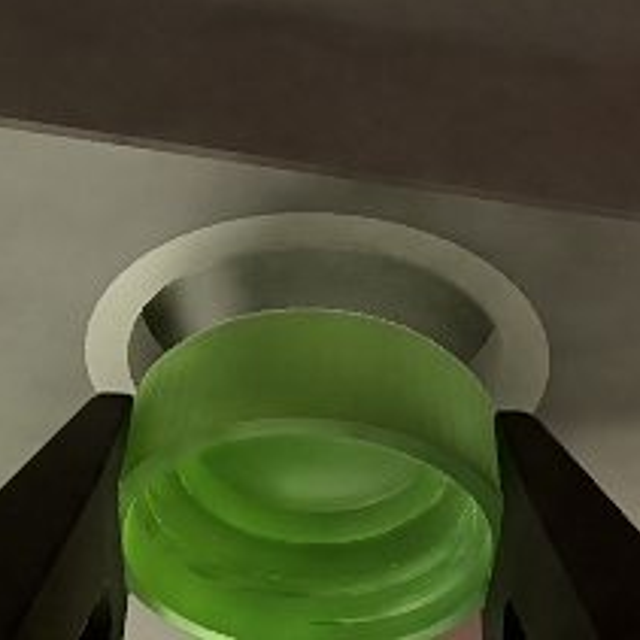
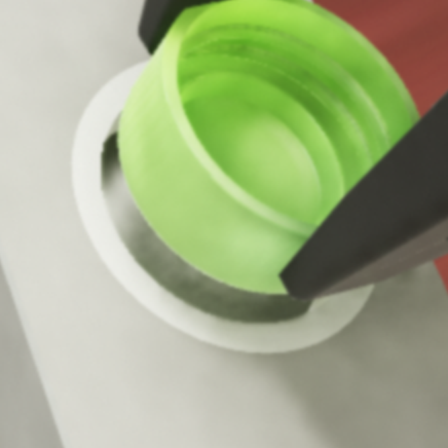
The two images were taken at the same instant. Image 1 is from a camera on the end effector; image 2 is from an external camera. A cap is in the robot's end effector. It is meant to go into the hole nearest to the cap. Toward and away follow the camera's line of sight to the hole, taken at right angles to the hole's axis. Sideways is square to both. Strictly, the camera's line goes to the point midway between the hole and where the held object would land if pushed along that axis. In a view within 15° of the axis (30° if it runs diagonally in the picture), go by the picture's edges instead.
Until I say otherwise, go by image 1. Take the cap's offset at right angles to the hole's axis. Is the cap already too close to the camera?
No
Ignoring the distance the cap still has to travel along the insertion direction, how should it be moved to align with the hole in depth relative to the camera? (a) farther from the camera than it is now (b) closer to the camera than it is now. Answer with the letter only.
b
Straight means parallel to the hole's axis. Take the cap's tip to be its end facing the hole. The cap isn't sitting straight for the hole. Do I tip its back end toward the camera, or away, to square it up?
Away
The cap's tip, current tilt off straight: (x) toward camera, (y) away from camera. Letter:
y
